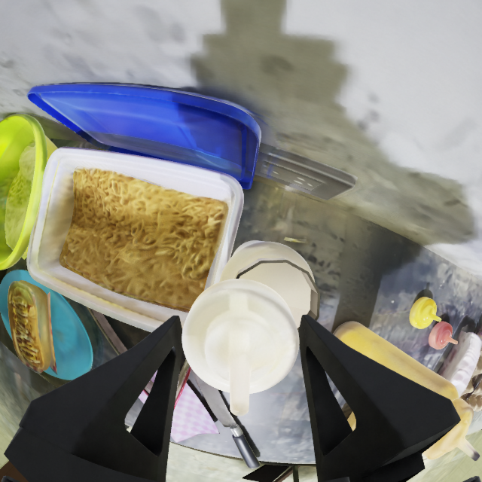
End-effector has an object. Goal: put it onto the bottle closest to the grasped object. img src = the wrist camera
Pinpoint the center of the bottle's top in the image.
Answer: (274, 307)

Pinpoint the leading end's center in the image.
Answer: (240, 332)

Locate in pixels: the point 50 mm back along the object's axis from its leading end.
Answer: (239, 402)

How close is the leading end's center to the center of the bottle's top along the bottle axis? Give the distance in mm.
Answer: 4.7 mm

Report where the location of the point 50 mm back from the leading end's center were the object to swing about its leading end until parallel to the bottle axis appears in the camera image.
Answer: (239, 391)

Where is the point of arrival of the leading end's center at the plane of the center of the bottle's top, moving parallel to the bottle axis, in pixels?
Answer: (240, 328)

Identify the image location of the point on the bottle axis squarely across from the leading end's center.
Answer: (275, 310)

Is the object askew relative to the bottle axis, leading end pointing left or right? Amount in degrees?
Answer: Right, 1°

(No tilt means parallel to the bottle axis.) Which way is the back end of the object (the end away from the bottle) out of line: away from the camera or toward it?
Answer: Away from the camera

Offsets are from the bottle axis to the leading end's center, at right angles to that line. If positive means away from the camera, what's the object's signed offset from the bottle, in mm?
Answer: +8.0 mm

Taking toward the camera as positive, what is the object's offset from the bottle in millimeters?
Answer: -8.0 mm
